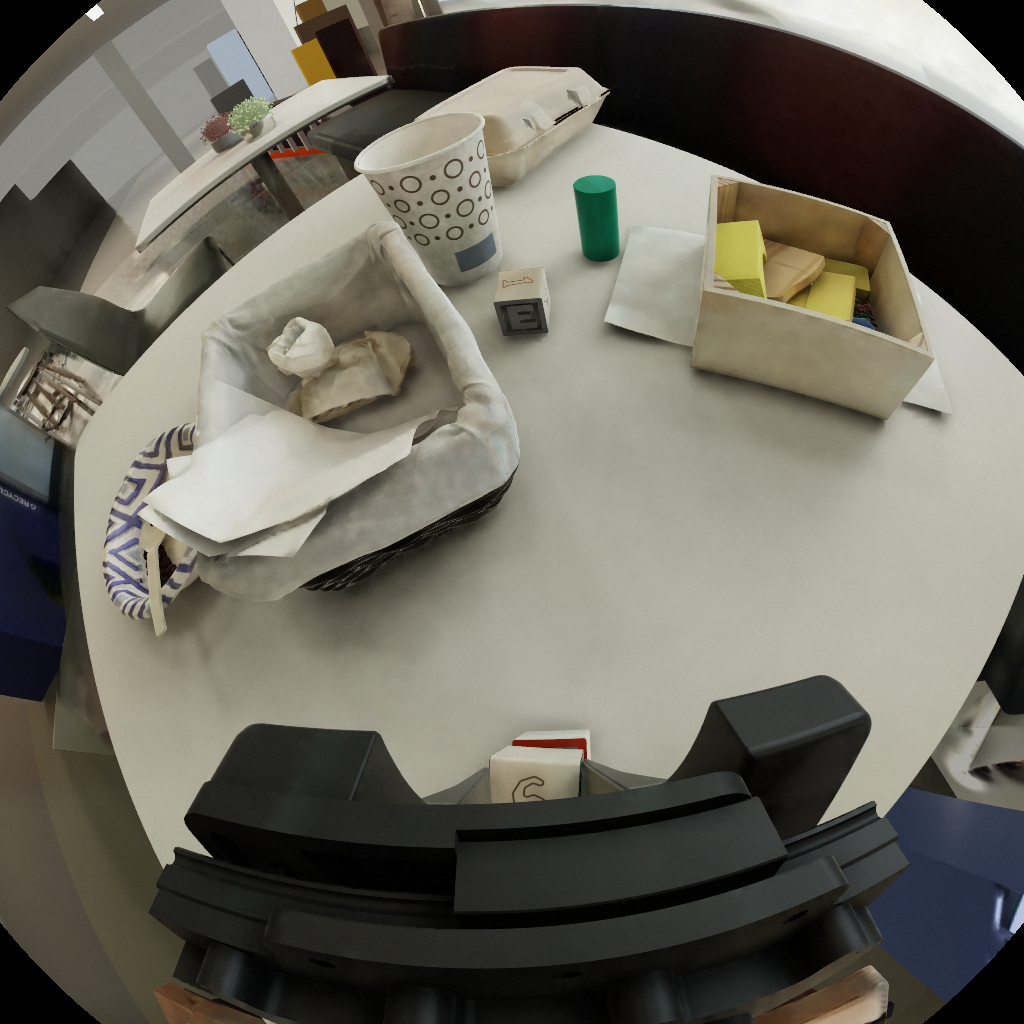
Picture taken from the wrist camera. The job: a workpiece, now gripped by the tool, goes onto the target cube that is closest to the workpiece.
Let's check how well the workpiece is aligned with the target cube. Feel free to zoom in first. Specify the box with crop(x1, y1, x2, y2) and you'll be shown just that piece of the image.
crop(460, 700, 640, 880)
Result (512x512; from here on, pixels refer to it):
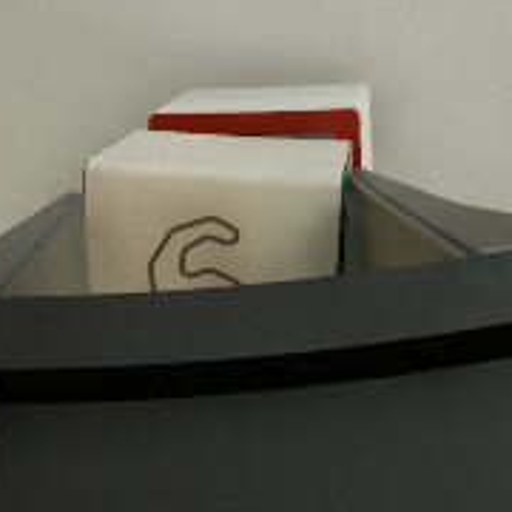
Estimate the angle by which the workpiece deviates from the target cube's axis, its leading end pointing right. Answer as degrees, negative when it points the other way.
-1
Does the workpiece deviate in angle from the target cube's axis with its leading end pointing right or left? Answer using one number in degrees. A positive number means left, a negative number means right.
1
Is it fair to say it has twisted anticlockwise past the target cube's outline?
No
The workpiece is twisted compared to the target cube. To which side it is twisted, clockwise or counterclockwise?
Clockwise
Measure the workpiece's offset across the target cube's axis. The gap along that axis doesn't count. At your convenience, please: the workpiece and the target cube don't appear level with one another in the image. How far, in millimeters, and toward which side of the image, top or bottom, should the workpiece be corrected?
Toward the top, 3.2 mm
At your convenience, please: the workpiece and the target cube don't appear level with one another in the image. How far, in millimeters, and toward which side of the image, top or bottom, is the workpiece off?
Toward the bottom, 3.2 mm
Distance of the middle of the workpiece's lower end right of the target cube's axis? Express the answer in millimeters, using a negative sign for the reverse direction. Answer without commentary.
-2.0
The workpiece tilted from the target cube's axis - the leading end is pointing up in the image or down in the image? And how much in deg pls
0 degrees
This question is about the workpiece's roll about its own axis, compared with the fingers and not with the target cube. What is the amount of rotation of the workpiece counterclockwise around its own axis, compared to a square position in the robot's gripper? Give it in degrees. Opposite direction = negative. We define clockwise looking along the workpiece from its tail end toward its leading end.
-7
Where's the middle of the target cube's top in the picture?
(255, 212)
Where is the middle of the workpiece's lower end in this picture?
(239, 236)
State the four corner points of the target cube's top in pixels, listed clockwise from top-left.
(146, 112), (360, 106), (365, 308), (151, 308)
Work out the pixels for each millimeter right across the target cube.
7.2
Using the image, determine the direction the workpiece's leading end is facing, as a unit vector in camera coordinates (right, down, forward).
[0.19, 0.36, 0.91]
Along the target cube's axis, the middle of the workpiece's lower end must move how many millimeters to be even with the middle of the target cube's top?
Unclear from nearly end-on: roughly 0 to 9 mm. A look from the side would help.
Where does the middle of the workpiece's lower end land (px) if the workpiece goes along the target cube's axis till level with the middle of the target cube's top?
(241, 233)
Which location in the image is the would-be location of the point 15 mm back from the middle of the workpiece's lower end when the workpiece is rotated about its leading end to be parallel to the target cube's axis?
(222, 261)
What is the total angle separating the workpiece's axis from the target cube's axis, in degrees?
1
